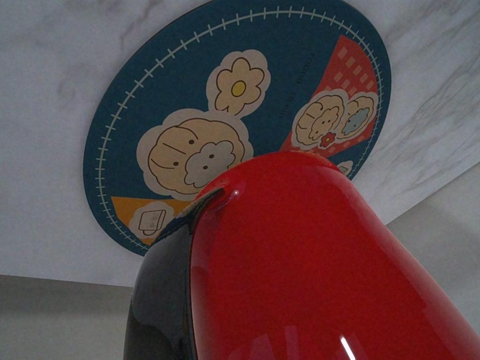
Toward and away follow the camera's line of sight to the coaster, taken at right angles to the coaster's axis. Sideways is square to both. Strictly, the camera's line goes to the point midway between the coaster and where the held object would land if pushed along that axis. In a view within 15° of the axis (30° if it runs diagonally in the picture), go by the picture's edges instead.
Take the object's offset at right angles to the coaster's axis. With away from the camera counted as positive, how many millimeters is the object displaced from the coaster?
-9 mm
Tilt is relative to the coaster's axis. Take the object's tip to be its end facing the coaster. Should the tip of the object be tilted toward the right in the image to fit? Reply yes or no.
no
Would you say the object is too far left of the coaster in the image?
Yes
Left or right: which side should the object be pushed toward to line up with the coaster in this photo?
right
